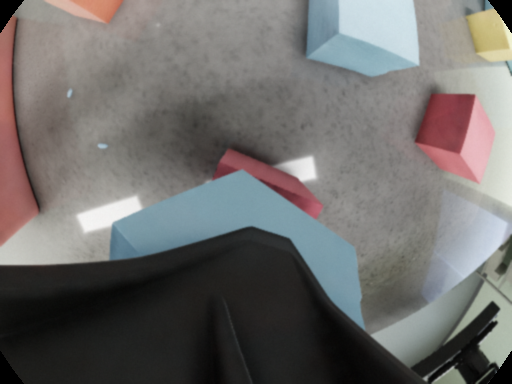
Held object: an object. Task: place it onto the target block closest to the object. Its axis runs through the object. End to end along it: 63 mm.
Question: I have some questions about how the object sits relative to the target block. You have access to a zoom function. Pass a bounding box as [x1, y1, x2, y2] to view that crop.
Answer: [90, 94, 380, 384]
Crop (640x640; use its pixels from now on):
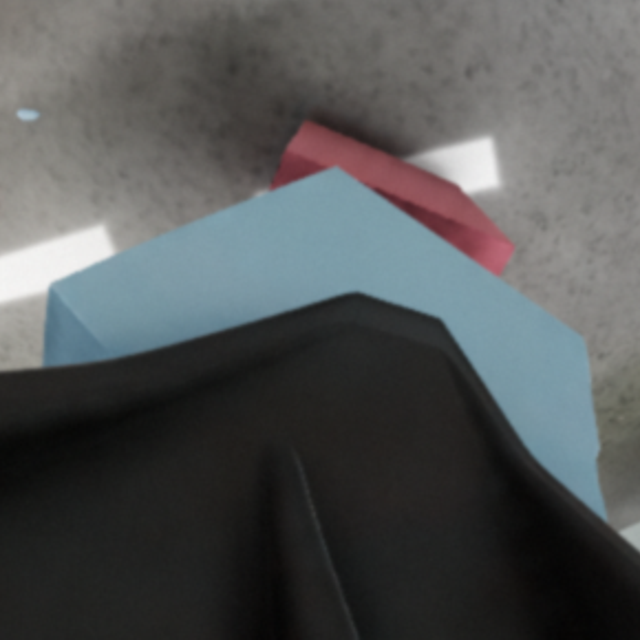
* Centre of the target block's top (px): [355, 307]
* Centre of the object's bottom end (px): [381, 358]
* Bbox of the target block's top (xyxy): [206, 146, 517, 420]
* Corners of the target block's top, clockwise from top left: [283, 146], [517, 246], [409, 420], [206, 355]
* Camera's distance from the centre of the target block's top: 11.3 cm
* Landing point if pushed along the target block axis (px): [375, 315]
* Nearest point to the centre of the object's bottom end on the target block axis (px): [358, 350]
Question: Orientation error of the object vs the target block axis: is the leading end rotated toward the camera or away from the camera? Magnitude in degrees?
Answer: Away, 7°
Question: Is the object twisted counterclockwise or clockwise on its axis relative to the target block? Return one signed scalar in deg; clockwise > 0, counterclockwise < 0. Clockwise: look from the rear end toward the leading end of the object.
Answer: 6
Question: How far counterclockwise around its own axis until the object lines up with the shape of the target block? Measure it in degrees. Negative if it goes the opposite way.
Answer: 6
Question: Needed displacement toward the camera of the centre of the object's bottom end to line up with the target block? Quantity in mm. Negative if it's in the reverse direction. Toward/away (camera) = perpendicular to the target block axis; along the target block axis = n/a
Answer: 3
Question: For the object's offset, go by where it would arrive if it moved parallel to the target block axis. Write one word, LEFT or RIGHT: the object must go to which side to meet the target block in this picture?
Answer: LEFT
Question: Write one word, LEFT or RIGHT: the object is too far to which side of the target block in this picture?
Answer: RIGHT
